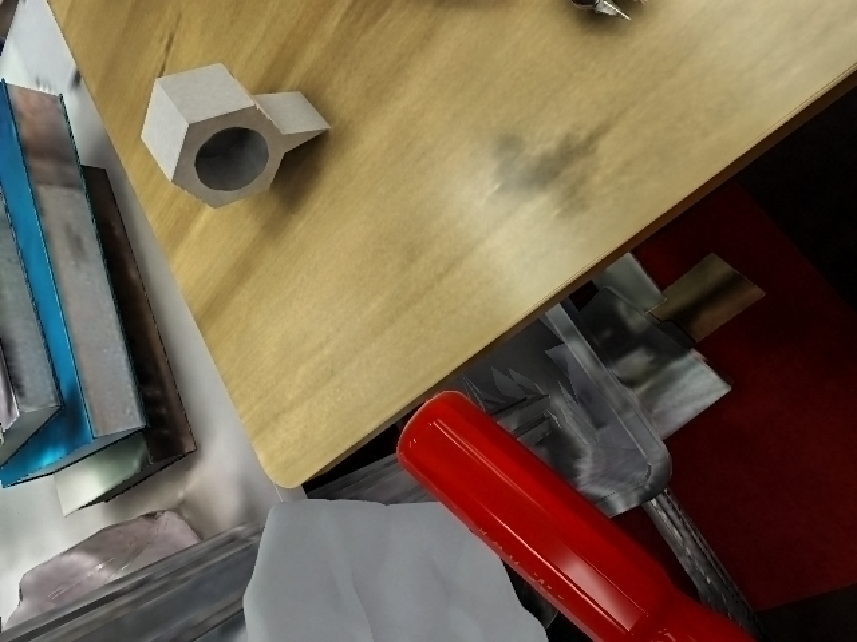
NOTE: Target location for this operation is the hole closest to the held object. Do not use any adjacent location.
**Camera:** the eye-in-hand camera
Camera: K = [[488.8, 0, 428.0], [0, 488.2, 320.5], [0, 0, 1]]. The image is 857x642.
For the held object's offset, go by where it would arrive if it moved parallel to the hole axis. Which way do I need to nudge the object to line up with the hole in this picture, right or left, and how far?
Right, 1.6 mm
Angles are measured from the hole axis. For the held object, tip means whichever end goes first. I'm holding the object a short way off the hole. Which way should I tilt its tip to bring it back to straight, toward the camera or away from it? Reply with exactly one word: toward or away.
away
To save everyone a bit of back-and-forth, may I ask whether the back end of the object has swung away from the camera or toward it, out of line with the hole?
Away
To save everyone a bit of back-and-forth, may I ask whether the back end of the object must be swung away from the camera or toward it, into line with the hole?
Toward
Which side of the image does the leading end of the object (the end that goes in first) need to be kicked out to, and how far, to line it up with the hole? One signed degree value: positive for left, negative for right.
-12°
